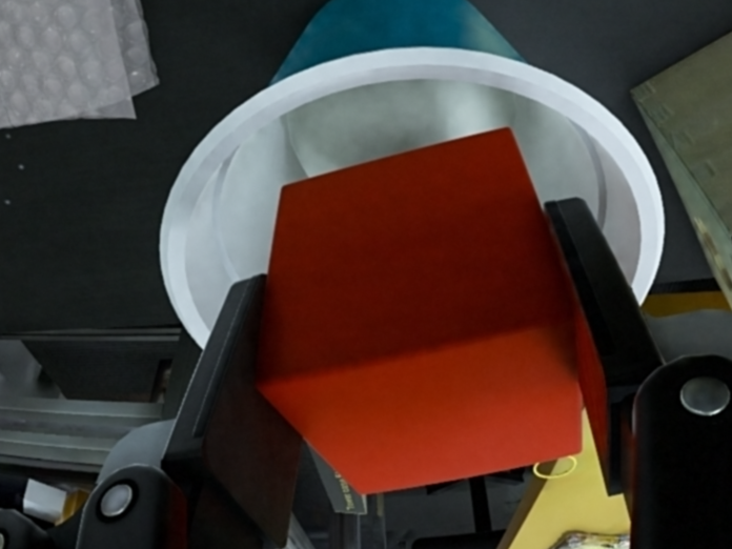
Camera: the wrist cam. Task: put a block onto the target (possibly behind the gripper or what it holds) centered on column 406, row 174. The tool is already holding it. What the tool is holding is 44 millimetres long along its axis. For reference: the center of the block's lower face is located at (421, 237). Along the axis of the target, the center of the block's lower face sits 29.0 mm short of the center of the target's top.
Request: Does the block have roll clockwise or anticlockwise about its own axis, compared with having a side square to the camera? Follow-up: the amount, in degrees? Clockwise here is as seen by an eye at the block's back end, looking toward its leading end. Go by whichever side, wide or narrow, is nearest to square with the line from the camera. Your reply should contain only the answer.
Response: Anticlockwise, 9°
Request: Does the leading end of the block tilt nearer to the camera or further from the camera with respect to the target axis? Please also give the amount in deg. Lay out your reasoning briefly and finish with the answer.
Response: Leading end at (421, 237)
30 mm back along its center line: (436, 358)
If it were straight, that would be at (434, 355)
The difference has a component of 2.7 px further from the camera
At about 3.48 px/mm, that's 2.7 / 3.48 = 0.8 mm
Its back end leans asin(0.8 / 30) = 2° that way, so its leading end points nearer to the camera
So: Nearer, 2°
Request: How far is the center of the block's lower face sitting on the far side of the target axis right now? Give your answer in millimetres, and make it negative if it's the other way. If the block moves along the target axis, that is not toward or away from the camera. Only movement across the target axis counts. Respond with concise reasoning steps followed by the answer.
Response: Leading end at (421, 237), target at (406, 174)
Gap along the axis ≈ 29.0 mm
Pushed straight on, it lands at (412, 159)
Its miss has a component of 14.1 px nearer to the camera
Scale that way ≈ 3.33 px/mm
Offset = 14.1 / 3.33 = 4.2 mm
So: -4.2
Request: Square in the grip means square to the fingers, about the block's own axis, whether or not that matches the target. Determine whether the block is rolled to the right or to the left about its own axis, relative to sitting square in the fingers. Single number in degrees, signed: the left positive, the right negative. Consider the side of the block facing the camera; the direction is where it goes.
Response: -1
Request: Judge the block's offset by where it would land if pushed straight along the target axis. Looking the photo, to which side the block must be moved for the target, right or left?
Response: Left
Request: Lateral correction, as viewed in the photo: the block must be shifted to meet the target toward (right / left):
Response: Left
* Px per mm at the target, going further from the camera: 3.3
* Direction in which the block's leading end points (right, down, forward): [-0.08, -0.72, 0.69]
